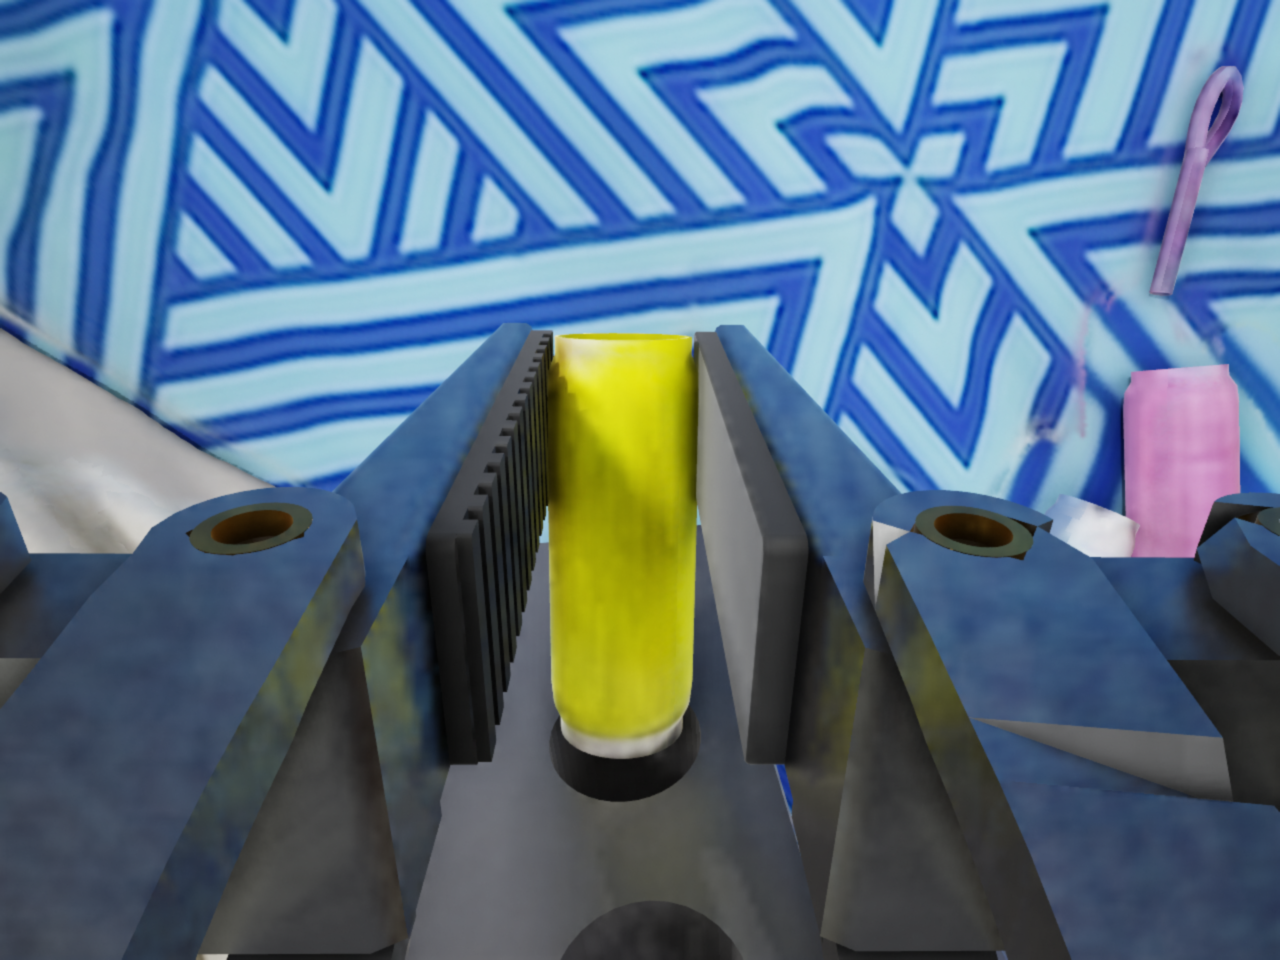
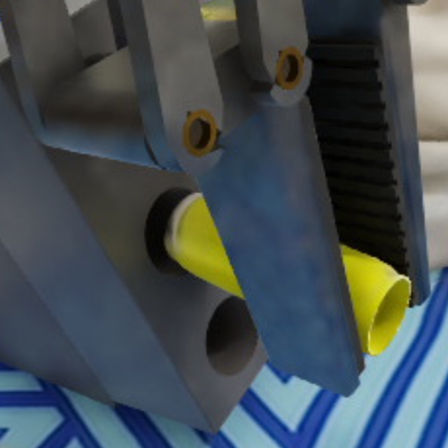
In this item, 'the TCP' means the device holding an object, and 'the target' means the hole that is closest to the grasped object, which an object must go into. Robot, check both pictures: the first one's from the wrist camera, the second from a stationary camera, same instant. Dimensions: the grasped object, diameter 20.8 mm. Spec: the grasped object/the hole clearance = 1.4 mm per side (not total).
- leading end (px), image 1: (621, 723)
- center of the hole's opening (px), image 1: (624, 736)
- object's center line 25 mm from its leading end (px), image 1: (622, 565)
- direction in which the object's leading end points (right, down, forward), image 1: [-0.01, 0.97, 0.23]
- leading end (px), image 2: (189, 226)
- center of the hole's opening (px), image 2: (178, 232)
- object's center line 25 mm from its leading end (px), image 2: (267, 262)
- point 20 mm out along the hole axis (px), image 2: (236, 236)
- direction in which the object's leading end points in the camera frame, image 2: [-0.77, -0.34, 0.54]
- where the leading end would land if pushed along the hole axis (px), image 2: (175, 225)
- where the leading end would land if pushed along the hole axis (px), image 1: (624, 746)

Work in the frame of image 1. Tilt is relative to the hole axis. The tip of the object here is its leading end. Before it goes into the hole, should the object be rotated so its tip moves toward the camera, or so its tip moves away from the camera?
It should be rotated so its tip moves away from the camera.

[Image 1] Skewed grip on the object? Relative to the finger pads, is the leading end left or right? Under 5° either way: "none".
none

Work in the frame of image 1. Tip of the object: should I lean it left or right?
Right.

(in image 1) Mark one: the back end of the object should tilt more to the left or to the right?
left

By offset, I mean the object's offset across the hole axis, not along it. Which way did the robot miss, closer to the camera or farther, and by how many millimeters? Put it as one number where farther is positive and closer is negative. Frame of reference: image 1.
-2.0 mm

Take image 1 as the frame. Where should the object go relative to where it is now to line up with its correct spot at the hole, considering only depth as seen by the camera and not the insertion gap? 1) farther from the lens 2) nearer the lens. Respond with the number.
1
